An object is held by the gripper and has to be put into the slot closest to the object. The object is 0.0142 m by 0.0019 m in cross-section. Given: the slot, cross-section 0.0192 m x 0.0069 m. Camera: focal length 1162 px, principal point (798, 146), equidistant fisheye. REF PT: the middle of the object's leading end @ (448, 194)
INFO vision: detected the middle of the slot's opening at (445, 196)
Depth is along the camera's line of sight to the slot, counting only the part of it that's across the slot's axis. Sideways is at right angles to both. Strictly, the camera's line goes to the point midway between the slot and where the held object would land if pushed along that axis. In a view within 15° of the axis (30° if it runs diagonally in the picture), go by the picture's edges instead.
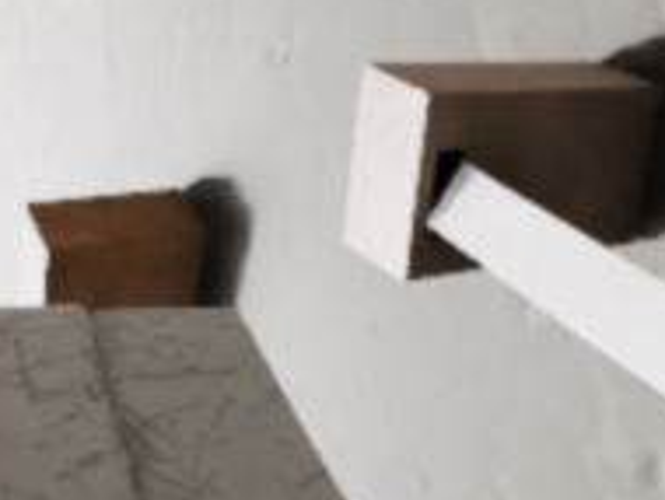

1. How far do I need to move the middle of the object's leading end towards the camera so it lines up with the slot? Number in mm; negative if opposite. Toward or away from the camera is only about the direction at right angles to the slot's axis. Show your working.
Leading end at (448, 194), slot at (445, 196)
Gap along the axis ≈ 0.9 mm
Pushed straight in, it lands at (445, 192)
Its miss has a component of 1.4 px nearer to the camera
Scale that way ≈ 3.78 px/mm
Offset = 1.4 / 3.78 = 0.4 mm
Final answer: -0.4

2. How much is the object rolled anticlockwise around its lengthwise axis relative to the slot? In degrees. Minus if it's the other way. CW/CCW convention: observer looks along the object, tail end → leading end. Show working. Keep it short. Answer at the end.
Across its leading end, its midline runs from (430, 225) to (467, 163)
Matched to the slot, that would run from (444, 229) to (452, 159)
So it's rolled about 28° clockwise
Final answer: -28

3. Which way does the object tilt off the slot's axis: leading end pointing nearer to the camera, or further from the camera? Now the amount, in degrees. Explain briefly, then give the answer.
If it were straight, the object would be seen about 42° from end-on
It's seen about 33° from end-on
Its tail end leans 42 - 33 = 9° nearer to the camera, so its leading end points further from the camera
Final answer: 9° further

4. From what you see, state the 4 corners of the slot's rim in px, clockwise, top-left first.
(437, 150), (465, 148), (453, 240), (425, 244)

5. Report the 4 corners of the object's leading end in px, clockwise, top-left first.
(463, 160), (470, 165), (433, 227), (426, 223)

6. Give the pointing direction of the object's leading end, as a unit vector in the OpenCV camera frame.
[-0.68, -0.27, 0.68]

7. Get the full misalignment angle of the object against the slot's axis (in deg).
10

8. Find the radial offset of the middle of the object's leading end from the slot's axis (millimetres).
0.7
